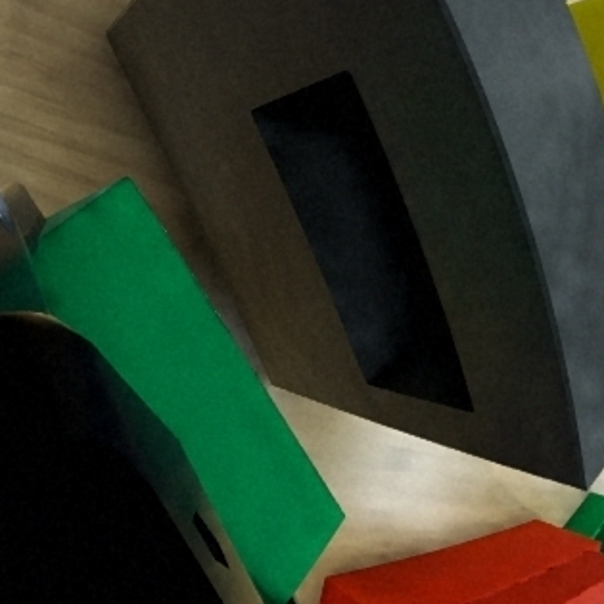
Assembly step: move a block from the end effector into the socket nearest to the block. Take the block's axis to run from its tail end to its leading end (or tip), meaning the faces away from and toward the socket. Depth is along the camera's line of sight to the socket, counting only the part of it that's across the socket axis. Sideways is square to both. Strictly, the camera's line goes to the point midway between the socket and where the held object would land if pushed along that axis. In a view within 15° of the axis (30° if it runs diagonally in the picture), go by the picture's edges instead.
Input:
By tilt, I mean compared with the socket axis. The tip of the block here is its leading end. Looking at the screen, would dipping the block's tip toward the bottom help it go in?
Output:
Yes

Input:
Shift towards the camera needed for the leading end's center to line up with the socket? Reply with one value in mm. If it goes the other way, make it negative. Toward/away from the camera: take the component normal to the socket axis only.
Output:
-1

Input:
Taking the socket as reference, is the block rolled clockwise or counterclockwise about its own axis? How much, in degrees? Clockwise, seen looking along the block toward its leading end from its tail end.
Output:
Counterclockwise, 0.9°

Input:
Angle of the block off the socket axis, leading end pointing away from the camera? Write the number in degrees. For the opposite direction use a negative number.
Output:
14.9

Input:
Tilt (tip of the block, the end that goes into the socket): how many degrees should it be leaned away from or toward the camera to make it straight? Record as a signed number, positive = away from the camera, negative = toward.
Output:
-14.9°
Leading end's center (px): (186, 374)
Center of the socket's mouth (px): (363, 255)
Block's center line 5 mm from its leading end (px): (166, 395)
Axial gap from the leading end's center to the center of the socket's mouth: 39 mm
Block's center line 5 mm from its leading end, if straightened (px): (159, 391)
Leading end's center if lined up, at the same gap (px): (184, 373)
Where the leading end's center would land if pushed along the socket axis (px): (365, 256)
